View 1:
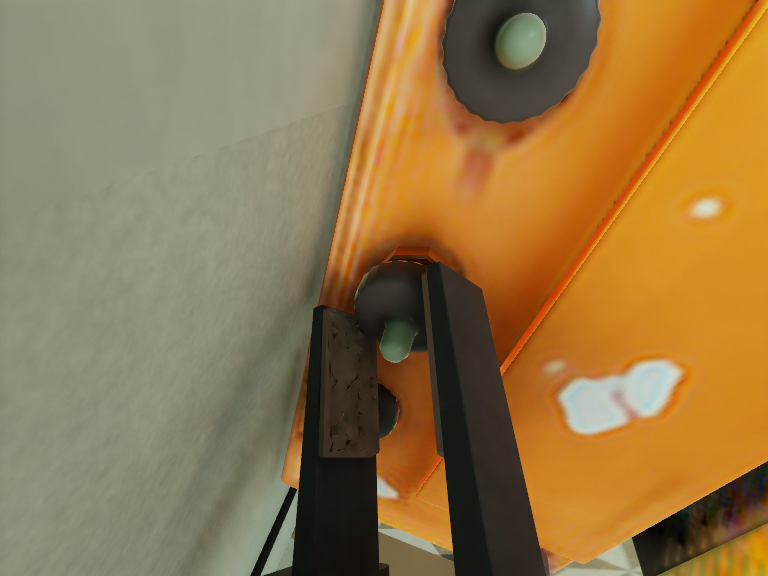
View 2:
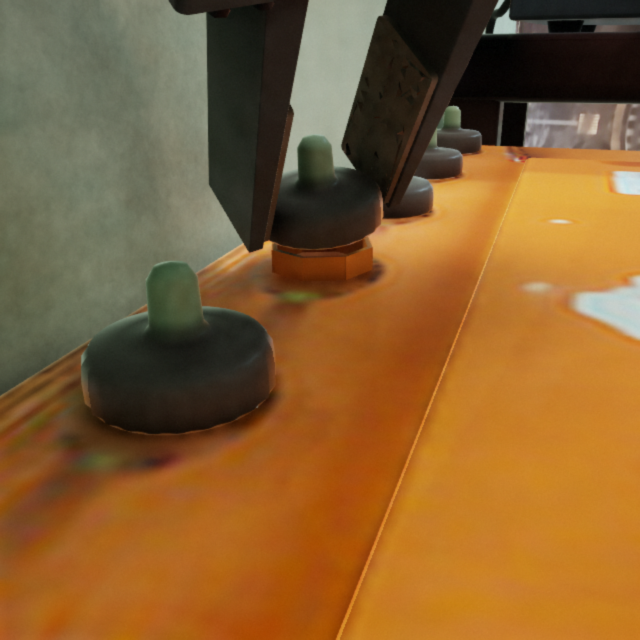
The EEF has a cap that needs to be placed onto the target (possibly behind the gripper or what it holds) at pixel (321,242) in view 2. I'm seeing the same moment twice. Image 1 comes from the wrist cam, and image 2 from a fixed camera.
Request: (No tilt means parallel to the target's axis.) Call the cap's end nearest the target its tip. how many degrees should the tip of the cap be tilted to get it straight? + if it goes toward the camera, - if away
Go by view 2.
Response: +11°
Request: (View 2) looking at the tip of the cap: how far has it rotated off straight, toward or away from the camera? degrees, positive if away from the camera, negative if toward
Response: +11°
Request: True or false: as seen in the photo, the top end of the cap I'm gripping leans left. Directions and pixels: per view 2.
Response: True
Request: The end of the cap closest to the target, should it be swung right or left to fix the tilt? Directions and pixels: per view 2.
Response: It should be swung left.
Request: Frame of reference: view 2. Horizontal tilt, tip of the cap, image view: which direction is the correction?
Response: Left
